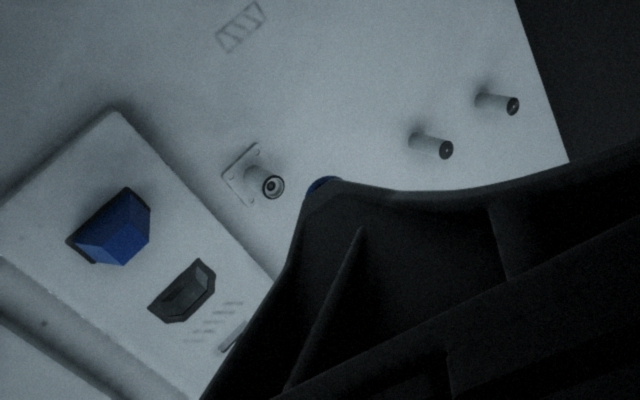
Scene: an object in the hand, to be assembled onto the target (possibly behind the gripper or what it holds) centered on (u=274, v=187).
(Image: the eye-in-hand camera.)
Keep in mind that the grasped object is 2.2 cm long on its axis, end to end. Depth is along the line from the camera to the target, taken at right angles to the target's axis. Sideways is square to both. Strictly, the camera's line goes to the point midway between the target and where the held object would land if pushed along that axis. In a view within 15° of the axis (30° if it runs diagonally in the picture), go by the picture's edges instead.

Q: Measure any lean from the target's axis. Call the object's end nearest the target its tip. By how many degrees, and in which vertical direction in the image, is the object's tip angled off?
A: 11° up
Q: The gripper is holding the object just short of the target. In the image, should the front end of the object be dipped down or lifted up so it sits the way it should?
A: down
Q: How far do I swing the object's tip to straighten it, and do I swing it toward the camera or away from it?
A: 10°, toward the camera
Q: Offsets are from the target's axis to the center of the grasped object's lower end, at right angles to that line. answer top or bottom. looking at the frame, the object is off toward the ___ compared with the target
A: top
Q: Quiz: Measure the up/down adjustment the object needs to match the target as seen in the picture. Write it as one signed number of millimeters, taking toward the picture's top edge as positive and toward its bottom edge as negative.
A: -5.1 mm
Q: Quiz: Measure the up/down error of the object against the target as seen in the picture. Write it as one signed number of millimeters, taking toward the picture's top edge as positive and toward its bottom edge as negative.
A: +5.1 mm
